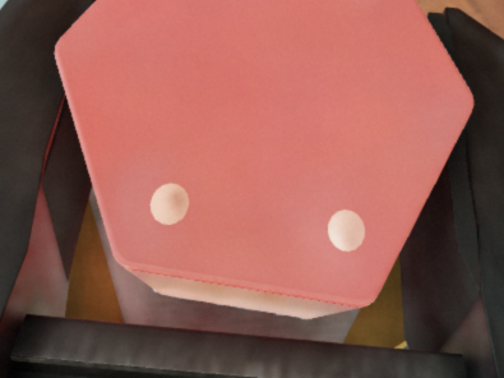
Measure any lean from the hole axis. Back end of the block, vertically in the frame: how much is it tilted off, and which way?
3°, down
